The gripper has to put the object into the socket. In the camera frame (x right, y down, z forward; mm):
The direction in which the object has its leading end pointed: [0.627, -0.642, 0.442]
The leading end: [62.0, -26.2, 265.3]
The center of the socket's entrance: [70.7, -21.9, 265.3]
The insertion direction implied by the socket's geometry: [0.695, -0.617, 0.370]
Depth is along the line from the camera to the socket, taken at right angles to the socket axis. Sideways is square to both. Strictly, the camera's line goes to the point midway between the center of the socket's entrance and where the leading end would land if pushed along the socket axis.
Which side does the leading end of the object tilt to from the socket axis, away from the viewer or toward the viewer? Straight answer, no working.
away
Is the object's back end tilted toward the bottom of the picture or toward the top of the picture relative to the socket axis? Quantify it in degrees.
down, 4°
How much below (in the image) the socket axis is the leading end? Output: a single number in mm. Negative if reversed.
-9
